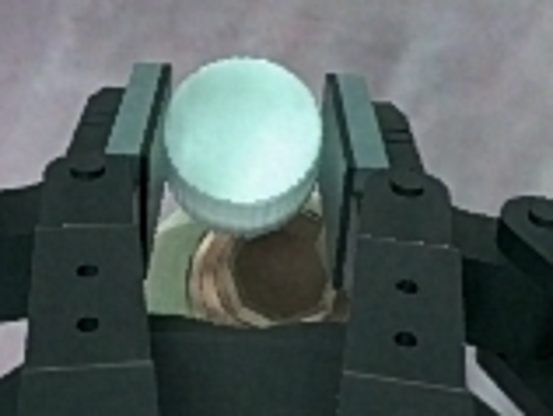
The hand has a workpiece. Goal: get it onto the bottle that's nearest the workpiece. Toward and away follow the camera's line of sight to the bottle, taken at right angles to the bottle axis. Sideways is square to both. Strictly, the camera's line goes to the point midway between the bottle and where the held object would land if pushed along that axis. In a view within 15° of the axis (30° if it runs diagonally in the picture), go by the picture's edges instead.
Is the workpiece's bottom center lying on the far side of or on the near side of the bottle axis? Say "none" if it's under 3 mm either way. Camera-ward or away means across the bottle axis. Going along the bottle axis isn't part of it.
Far side
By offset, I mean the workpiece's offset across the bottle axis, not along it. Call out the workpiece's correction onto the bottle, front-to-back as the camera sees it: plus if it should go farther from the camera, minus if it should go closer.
-11 mm
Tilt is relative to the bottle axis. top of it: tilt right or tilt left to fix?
right
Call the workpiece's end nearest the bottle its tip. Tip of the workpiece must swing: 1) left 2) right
1
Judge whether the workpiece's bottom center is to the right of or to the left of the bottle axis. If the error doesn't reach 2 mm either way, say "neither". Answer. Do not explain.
Left
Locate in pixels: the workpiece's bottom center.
[241, 162]
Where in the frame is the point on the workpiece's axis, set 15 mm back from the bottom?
[242, 129]
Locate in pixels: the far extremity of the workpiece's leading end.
[269, 97]
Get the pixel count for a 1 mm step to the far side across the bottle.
5.1
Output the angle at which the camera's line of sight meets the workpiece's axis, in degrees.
22°
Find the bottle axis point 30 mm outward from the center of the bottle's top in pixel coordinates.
[308, 225]
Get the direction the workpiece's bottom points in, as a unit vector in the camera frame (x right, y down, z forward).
[-0.03, 0.49, 0.87]
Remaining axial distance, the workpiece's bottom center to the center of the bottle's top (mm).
Unclear when looking along the axis: probably 6 to 26 mm. A side view would help.
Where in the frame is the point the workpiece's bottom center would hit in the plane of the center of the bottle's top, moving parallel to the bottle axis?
[235, 186]
